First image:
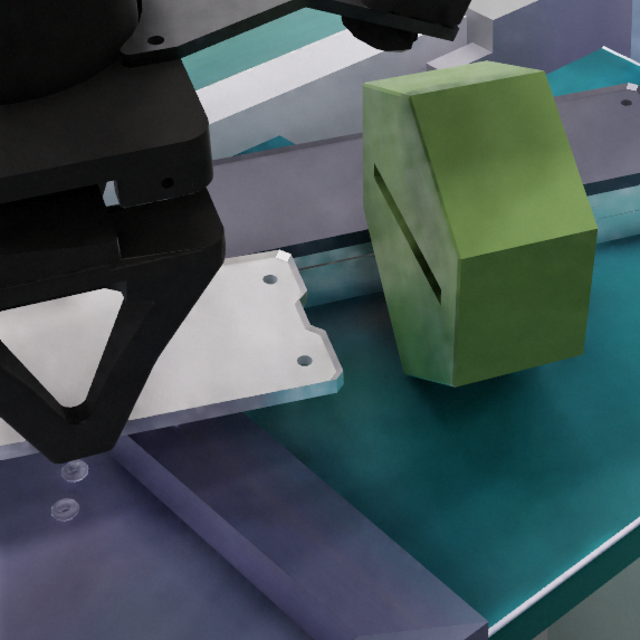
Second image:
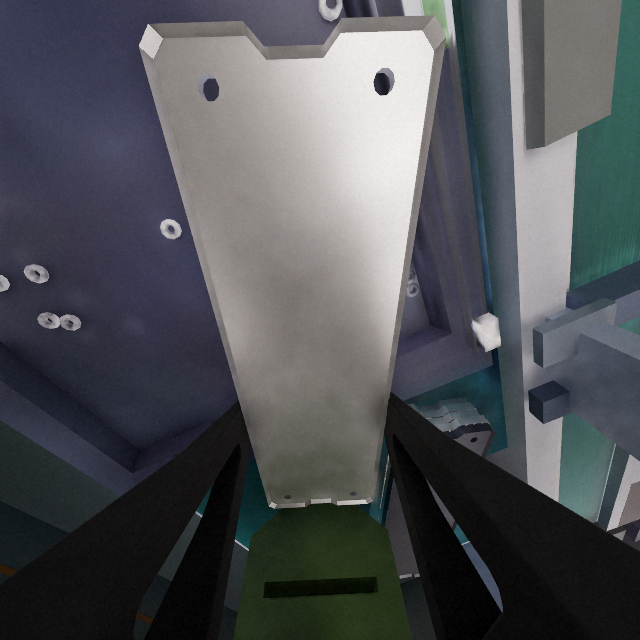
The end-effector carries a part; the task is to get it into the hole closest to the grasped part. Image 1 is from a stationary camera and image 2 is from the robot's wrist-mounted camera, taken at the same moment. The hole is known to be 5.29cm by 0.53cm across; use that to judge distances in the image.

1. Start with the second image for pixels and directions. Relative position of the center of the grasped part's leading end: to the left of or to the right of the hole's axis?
right
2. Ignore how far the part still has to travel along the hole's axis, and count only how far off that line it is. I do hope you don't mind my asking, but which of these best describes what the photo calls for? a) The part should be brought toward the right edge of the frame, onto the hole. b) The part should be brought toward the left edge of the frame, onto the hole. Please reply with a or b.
b
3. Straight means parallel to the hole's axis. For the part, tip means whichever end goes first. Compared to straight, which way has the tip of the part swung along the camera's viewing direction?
Away from the camera
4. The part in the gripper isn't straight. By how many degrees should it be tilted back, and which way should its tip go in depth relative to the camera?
4°, tip toward the camera
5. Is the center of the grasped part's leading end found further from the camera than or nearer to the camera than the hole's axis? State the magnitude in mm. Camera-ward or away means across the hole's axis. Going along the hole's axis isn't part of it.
24.1 mm further
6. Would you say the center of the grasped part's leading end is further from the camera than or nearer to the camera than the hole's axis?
further
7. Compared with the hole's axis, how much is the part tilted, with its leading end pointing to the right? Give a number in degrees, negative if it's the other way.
0
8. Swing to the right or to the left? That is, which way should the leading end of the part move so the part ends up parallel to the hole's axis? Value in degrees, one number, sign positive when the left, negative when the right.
0
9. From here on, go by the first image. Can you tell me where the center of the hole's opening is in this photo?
[406, 230]
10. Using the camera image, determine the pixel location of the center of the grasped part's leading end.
[316, 316]
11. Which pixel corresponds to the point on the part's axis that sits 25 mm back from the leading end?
[221, 333]
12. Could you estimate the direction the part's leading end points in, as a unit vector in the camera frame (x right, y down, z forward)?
[0.90, -0.14, 0.40]
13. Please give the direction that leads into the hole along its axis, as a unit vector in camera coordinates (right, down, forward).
[0.91, -0.19, 0.35]
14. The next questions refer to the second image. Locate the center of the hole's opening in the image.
[320, 587]
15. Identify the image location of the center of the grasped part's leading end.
[321, 501]
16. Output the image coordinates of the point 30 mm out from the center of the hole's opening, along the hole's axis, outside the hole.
[318, 556]
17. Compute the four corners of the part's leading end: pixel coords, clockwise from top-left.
[273, 499], [369, 494], [371, 503], [272, 508]
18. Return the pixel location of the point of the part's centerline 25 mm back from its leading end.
[319, 474]
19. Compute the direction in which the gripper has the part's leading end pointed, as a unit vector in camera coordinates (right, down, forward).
[0.03, 0.85, 0.52]
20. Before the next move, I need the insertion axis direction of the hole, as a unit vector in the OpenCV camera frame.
[0.03, 0.89, 0.46]
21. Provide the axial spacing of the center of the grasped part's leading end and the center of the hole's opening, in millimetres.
23.6
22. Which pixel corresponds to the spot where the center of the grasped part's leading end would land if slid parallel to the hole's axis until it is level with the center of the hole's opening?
[322, 525]
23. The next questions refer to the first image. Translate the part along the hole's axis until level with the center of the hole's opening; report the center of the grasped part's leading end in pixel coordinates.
[403, 296]
